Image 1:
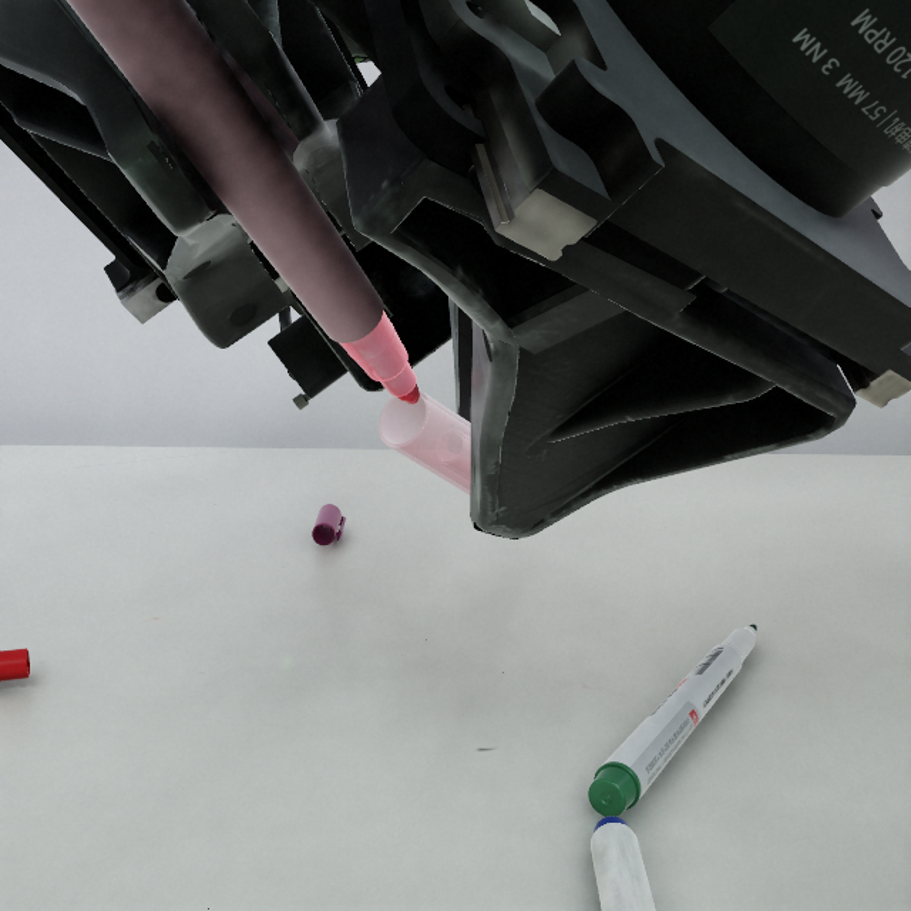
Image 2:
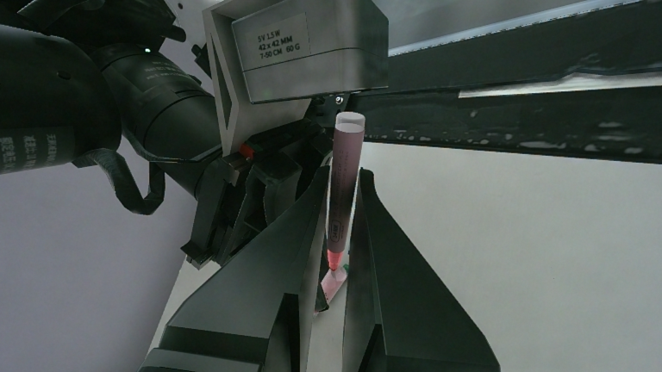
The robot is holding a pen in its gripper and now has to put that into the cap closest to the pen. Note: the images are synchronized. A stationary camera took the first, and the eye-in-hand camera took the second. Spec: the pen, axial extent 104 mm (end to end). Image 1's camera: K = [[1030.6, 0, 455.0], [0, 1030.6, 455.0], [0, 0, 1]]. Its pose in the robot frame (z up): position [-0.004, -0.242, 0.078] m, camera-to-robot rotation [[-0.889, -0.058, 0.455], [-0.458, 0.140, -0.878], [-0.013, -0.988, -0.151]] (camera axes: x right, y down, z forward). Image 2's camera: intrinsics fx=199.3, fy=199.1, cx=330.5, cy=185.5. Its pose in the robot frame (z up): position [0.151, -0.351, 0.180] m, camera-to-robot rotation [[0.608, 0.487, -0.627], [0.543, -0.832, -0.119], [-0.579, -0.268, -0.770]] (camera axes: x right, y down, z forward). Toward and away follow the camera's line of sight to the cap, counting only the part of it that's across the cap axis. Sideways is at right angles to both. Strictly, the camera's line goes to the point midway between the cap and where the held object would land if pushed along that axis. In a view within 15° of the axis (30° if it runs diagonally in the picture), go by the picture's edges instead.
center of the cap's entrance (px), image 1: (403, 417)
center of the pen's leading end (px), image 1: (415, 400)
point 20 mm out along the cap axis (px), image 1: (336, 375)
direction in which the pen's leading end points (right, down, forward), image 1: [0.37, 0.51, 0.78]
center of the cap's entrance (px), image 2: (338, 272)
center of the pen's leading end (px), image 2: (332, 270)
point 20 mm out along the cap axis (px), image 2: (348, 256)
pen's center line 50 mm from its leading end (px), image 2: (338, 218)
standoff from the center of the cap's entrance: 0.8 mm
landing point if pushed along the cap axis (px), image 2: (332, 271)
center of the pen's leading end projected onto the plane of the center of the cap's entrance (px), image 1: (417, 402)

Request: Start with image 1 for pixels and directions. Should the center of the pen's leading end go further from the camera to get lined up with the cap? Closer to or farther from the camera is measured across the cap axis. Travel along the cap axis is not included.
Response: yes

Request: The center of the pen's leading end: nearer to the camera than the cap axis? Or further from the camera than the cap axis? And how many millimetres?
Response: nearer, 1.1 mm

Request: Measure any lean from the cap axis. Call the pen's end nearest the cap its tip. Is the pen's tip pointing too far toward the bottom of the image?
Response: Yes

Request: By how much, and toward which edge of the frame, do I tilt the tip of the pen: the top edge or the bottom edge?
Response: 14° toward the top edge

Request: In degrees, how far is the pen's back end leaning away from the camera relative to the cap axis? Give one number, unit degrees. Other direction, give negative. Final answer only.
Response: -5

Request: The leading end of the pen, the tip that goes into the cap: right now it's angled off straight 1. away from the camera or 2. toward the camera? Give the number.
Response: 1

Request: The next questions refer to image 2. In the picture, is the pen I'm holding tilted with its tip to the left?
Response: No

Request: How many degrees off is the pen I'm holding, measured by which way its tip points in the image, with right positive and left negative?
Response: 14°
